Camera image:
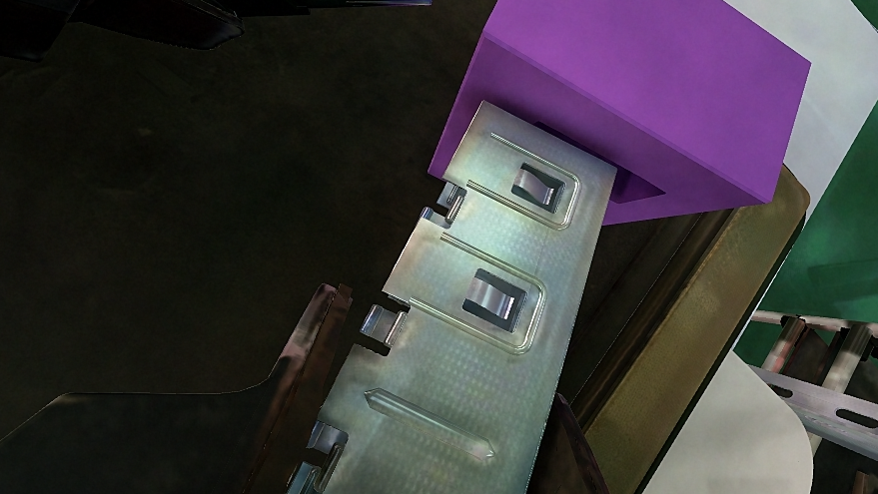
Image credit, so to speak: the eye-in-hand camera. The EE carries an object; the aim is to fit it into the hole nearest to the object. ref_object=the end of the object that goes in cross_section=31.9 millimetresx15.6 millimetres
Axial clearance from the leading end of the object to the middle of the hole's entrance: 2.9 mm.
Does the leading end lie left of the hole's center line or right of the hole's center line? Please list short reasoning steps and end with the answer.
Leading end at (539, 147), hole at (583, 167)
Gap along the axis ≈ 2.9 mm
Pushed straight in, it lands at (544, 136)
Its miss has a component of 47.8 px left
Scale that way ≈ 4.3 px/mm
Offset = 47.8 / 4.3 = 11.1 mm
=> Left
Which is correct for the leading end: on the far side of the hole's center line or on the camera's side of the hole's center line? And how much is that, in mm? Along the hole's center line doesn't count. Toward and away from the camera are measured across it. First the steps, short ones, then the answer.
Leading end at (539, 147), hole at (583, 167)
Gap along the axis ≈ 2.9 mm
Pushed straight in, it lands at (544, 136)
Its miss has a component of 15.9 px towards the camera
Scale that way ≈ 1.91 px/mm
Offset = 15.9 / 1.91 = 8.3 mm
=> 8.3 mm to the camera's side
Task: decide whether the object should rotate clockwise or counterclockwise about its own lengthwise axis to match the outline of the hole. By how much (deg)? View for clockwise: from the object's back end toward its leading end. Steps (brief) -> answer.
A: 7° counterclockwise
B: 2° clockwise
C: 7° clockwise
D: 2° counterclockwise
Across its leading end, its midline runs from (476, 115) to (601, 178)
Matched to the hole, that would run from (478, 110) to (597, 181)
So it's rolled about 7° counterclockwise
=> C
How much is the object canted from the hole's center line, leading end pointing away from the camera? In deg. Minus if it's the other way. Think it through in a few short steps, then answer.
If it were straight, the object would be seen about 65° from end-on
It's seen about 54° from end-on
Its back end leans 65 - 54 = 11° towards the camera, so its leading end points away from the camera
=> 11
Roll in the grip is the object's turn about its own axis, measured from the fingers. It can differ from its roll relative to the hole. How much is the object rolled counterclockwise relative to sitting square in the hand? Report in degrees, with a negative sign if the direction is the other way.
14
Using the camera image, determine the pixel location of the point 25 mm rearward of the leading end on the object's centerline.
(498, 243)
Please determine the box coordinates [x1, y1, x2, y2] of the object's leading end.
[470, 93, 620, 191]
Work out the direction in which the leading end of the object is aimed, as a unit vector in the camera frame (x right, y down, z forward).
[0.40, -0.84, 0.37]
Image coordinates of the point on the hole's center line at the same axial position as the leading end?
(579, 177)
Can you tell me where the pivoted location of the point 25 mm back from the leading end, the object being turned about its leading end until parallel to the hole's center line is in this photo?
(495, 248)
